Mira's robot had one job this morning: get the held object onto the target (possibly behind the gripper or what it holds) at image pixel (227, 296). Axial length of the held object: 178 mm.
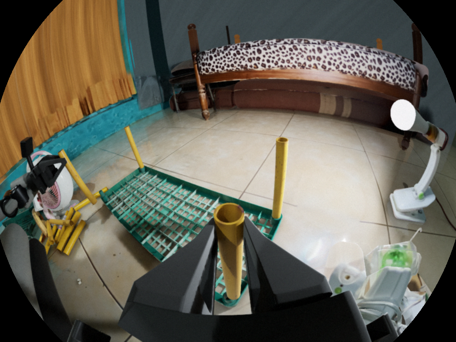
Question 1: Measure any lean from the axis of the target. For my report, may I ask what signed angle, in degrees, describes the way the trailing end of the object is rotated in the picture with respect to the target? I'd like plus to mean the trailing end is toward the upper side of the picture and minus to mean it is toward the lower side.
+3°

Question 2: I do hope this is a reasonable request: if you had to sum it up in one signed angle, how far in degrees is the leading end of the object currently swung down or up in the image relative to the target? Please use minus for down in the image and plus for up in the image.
-3°

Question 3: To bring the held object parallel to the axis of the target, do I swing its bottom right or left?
Right

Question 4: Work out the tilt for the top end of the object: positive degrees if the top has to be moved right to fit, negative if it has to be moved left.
-5°
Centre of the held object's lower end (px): x=233, y=294
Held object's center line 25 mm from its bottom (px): x=233, y=289
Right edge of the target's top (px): x=232, y=296
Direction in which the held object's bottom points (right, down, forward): [0.04, 0.86, 0.51]
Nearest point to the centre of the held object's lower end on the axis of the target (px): x=227, y=295
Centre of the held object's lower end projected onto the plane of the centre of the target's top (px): x=233, y=294
